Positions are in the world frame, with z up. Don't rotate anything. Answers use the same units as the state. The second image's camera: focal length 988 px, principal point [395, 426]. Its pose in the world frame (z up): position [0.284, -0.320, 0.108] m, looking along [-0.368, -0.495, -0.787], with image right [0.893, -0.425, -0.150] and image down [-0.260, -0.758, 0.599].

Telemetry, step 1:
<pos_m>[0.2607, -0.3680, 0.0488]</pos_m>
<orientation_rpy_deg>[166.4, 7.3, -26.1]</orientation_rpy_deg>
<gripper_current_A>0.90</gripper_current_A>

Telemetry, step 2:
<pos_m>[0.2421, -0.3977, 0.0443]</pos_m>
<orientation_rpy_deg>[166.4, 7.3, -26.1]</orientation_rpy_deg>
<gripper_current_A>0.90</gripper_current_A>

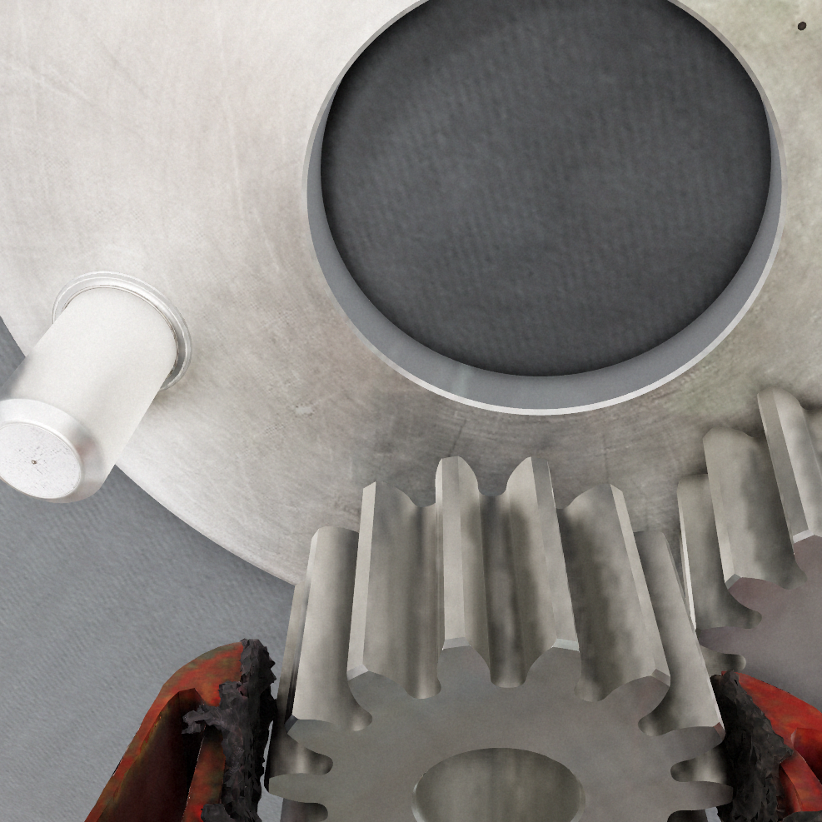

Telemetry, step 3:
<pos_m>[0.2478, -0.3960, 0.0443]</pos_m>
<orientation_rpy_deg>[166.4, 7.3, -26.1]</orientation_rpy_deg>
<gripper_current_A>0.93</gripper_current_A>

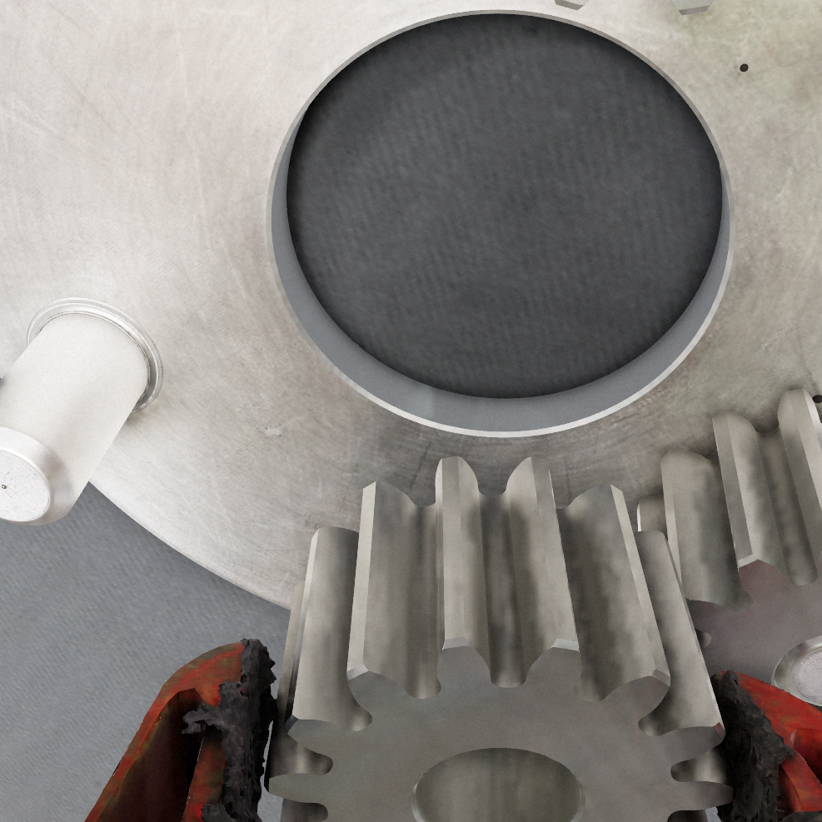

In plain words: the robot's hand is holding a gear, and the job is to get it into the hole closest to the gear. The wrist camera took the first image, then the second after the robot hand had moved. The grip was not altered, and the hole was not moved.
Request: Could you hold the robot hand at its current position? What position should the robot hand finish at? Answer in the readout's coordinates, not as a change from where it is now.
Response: [0.2478, -0.3960, 0.0443]
